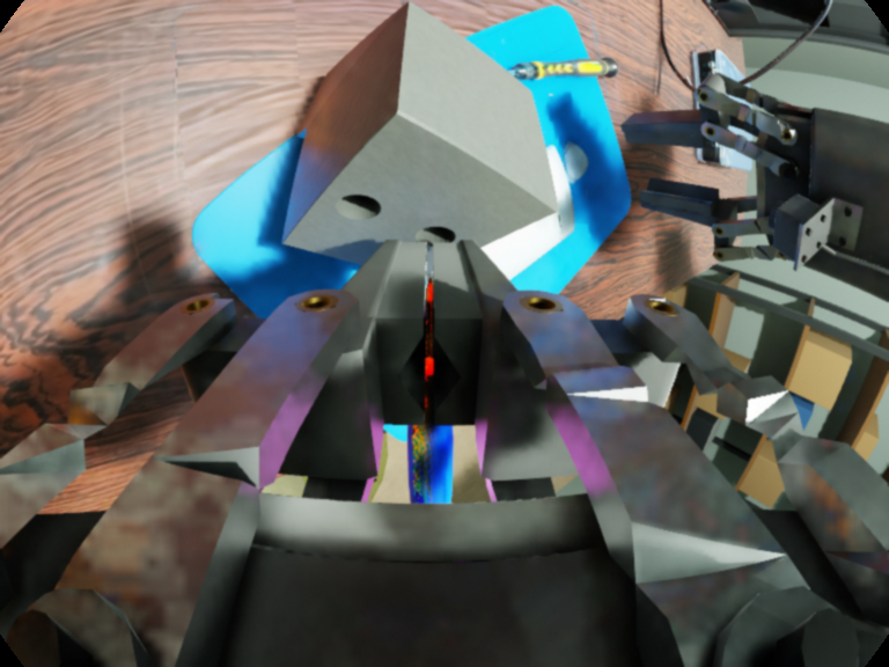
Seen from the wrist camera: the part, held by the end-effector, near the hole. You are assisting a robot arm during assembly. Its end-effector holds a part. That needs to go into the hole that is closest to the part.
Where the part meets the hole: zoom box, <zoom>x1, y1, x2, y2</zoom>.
<zoom>280, 130, 540, 390</zoom>
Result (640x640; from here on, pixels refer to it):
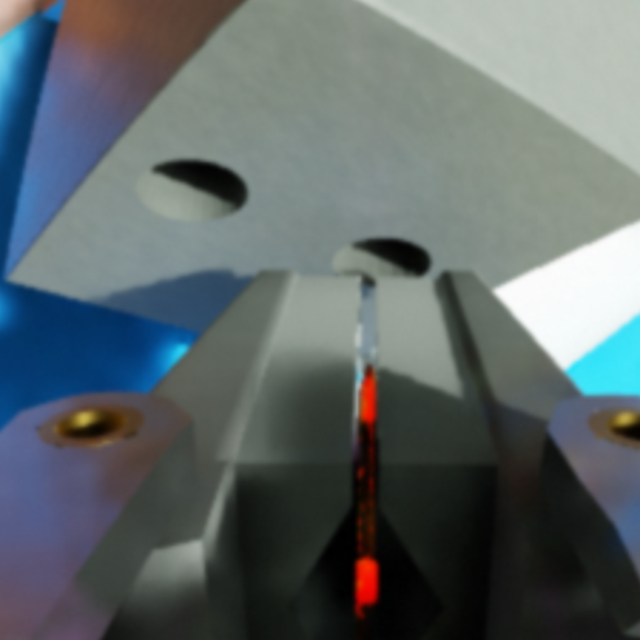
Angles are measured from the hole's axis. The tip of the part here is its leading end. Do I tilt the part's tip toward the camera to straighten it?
Yes.
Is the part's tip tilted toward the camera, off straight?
No.
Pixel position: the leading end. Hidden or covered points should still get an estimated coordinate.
(369, 366)
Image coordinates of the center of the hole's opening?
(381, 263)
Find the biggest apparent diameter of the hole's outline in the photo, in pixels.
100 px
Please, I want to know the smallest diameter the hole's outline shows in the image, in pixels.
48 px
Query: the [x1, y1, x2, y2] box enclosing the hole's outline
[332, 238, 431, 286]
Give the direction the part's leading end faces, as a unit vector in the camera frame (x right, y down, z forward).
[-0.02, -0.85, 0.53]
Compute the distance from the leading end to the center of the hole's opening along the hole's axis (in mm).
15 mm
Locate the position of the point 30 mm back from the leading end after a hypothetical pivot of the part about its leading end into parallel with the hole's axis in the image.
(372, 603)
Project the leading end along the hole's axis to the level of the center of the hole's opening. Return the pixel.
(368, 265)
